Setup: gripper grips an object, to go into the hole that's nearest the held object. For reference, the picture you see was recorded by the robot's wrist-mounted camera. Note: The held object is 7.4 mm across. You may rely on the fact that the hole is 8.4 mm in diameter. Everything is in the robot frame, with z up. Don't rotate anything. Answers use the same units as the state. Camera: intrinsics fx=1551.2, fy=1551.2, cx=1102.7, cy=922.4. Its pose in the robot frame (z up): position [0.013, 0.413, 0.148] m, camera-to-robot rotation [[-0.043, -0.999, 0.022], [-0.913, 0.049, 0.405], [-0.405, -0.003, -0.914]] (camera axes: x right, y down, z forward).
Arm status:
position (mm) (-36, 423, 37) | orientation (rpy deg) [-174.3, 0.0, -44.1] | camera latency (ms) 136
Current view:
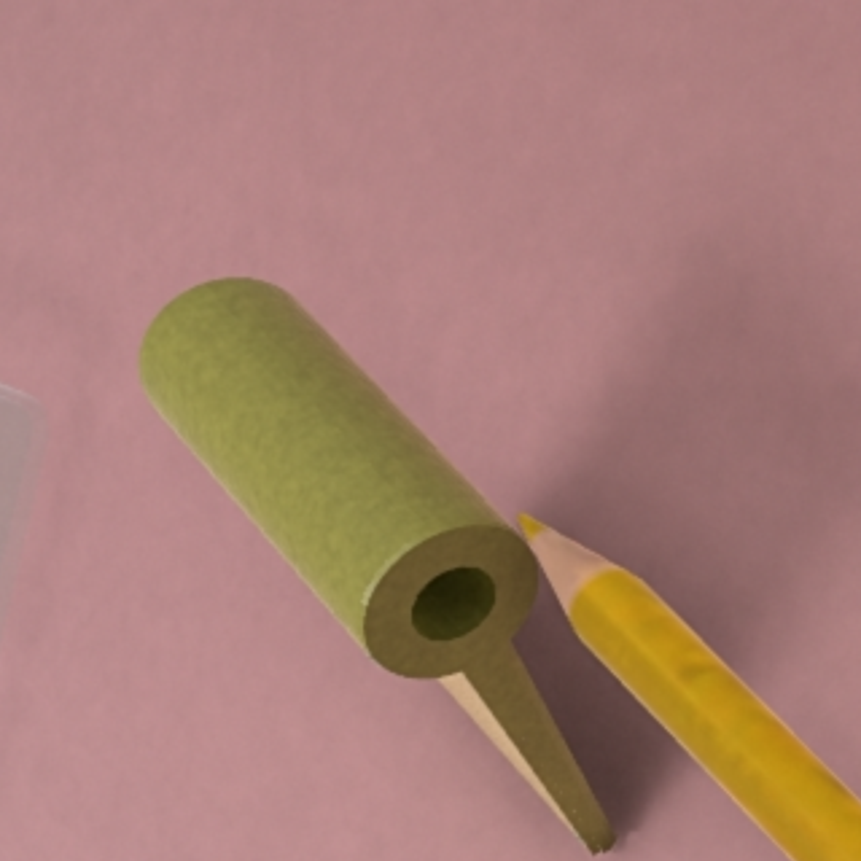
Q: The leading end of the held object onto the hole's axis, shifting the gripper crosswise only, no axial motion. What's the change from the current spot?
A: (-7, 7, 1)
